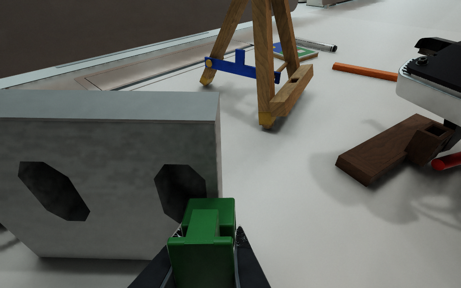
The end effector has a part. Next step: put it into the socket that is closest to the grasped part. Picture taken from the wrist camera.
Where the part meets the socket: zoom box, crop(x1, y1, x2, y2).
crop(110, 88, 310, 288)
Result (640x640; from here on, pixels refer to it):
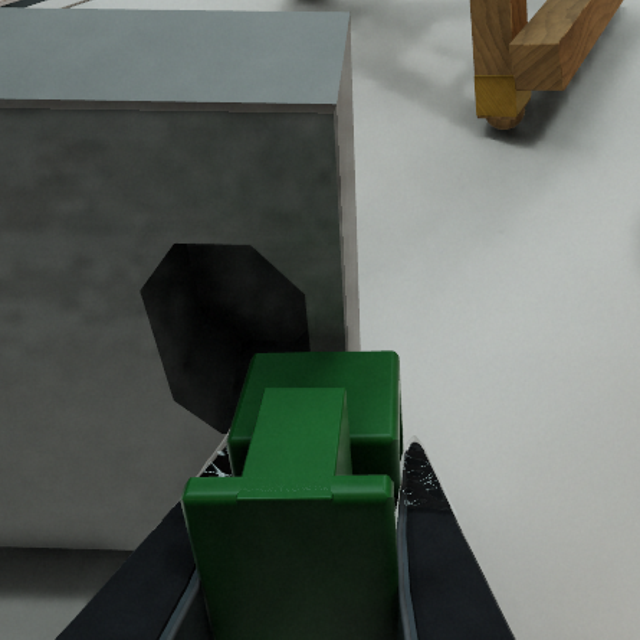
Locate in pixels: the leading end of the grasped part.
(332, 418)
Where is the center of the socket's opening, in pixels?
(234, 351)
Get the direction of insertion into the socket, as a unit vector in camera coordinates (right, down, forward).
[0.03, -0.62, 0.78]
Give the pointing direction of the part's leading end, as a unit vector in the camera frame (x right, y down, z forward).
[0.03, -0.43, 0.90]
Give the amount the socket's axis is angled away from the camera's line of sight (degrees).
53.4
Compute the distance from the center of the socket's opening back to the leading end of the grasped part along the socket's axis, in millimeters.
5
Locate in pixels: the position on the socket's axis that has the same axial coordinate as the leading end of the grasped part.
(227, 380)
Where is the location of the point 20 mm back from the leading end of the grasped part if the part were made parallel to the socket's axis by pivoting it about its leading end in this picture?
(319, 550)
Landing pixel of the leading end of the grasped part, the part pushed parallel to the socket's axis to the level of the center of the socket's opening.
(335, 389)
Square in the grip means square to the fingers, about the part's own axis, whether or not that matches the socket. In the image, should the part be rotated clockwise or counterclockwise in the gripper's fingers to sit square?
clockwise
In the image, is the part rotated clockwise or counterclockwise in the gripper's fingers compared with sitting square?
counterclockwise
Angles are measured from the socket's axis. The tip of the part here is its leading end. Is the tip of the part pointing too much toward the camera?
No
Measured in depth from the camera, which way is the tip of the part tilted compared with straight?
Away from the camera
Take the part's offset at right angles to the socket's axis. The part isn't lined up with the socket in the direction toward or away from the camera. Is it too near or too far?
Too far
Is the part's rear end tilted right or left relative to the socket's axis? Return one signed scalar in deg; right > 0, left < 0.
-2.5
